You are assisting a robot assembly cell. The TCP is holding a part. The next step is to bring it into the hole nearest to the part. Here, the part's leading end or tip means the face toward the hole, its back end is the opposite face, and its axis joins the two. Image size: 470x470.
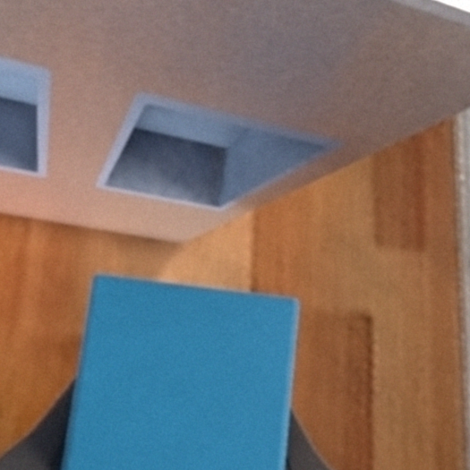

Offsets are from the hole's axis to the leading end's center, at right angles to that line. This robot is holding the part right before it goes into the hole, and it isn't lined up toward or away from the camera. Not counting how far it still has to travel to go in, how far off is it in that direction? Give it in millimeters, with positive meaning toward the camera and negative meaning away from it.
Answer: +10.4 mm

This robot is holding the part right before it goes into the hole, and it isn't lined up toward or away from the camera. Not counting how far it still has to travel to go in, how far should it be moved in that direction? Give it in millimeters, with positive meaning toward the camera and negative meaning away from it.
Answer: -10.4 mm

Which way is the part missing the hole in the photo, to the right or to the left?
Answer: It's missing it to the right.

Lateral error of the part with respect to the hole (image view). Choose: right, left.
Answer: Right
